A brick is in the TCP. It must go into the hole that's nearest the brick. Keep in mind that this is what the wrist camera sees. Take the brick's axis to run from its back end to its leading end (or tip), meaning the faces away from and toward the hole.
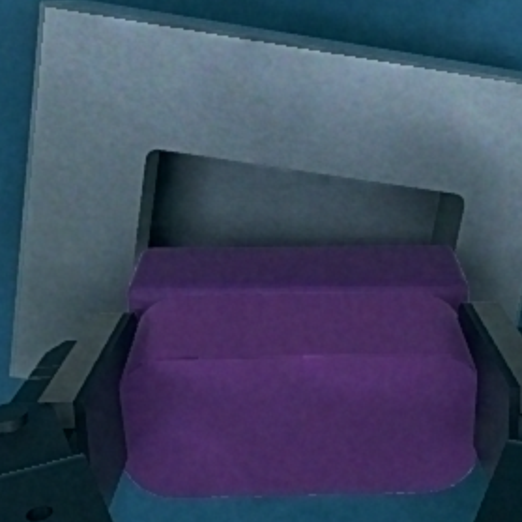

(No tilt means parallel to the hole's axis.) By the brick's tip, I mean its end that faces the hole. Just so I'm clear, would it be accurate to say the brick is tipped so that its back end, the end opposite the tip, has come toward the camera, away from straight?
No

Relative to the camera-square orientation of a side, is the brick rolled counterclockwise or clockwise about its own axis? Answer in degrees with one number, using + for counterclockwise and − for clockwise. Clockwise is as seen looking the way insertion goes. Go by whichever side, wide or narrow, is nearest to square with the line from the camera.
-1.1

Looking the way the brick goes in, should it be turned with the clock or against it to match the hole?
With it

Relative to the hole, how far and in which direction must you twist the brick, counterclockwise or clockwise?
Twist it 9.3° clockwise.

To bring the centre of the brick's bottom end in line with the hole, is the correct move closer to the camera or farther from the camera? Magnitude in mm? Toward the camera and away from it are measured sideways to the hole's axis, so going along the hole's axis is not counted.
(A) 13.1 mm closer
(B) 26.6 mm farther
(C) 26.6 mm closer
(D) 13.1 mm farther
A

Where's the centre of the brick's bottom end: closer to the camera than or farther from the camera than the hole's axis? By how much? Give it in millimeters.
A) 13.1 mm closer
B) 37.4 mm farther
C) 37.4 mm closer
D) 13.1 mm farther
D
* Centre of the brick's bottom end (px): (298, 313)
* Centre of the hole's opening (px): (296, 250)
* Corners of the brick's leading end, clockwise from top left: (139, 247), (454, 244), (444, 374), (150, 379)
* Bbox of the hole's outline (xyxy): [128, 147, 466, 345]
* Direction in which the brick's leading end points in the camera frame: [-0.04, -0.37, 0.93]
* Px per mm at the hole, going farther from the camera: 4.4
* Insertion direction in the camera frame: [-0.05, -0.24, 0.97]
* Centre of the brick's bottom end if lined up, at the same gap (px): (297, 255)
